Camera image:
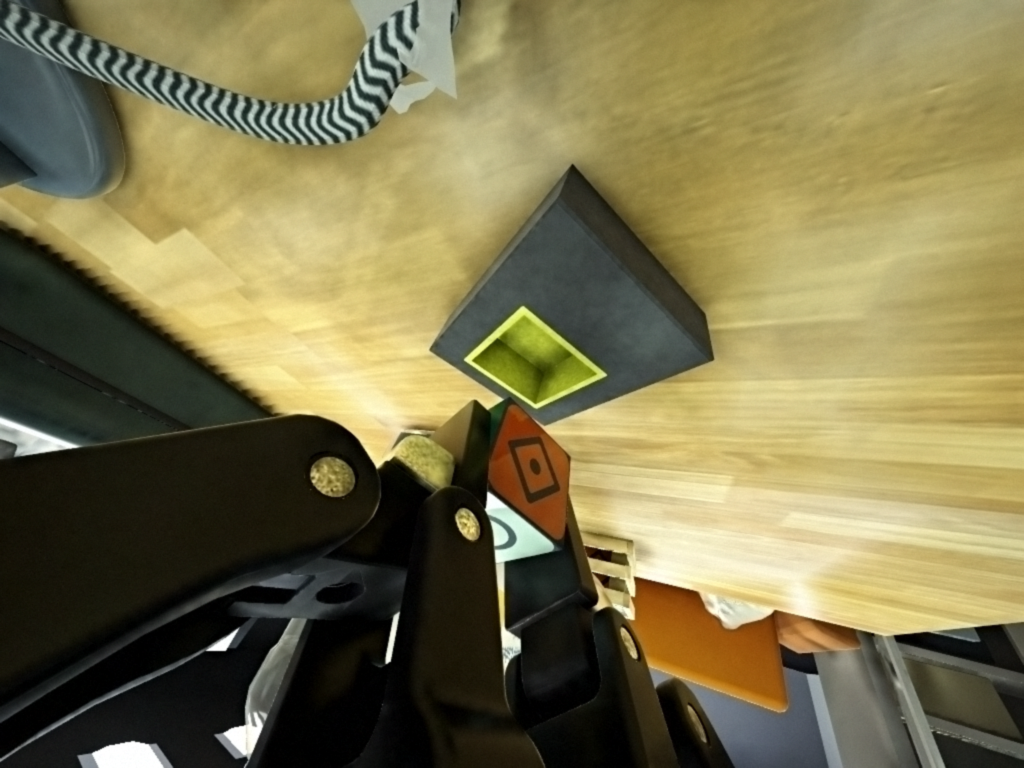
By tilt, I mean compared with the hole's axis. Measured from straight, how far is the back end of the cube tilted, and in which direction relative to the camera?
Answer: 16°, toward the camera
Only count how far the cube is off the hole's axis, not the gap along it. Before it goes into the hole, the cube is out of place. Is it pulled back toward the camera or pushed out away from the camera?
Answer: Pushed out
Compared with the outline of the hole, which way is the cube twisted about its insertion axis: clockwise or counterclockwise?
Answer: It's twisted clockwise.
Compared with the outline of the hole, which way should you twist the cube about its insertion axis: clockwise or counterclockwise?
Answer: Twist it counterclockwise.
